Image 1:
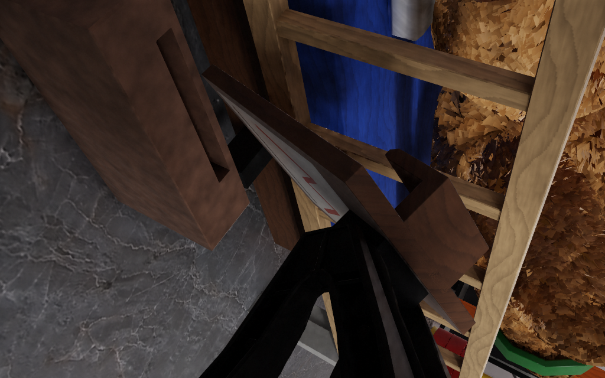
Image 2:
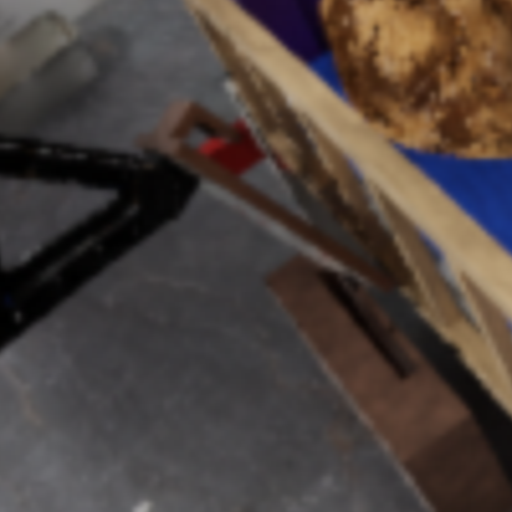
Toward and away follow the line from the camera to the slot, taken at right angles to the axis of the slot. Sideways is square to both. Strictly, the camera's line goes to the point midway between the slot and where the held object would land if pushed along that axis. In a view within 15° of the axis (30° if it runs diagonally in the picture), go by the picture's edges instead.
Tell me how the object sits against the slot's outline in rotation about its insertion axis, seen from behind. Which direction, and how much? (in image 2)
Counterclockwise, 11 degrees
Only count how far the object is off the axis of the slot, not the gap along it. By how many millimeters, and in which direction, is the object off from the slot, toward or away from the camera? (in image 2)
5 mm toward the camera
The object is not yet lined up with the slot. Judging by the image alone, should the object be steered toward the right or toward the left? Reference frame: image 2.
Toward the left
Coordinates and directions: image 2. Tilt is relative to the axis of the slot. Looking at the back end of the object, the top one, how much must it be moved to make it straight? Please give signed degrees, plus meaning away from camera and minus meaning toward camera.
-17°
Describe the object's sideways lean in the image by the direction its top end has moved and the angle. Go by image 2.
Left, 24°
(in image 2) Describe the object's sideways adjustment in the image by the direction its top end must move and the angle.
Right, 24°
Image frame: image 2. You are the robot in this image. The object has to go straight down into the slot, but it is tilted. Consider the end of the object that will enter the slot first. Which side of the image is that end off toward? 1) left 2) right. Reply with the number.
2
